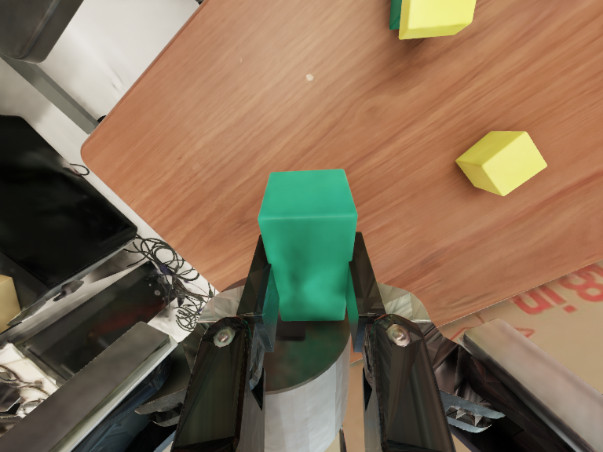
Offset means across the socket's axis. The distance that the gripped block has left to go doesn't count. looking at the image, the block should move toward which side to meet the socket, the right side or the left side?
the left side
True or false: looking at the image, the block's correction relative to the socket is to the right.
False
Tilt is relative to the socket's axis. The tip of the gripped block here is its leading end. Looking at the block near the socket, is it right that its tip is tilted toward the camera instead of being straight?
No
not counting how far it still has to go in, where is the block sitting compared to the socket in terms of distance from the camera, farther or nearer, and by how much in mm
farther, 3 mm
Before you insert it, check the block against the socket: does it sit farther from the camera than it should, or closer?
Farther
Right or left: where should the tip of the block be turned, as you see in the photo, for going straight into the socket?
left
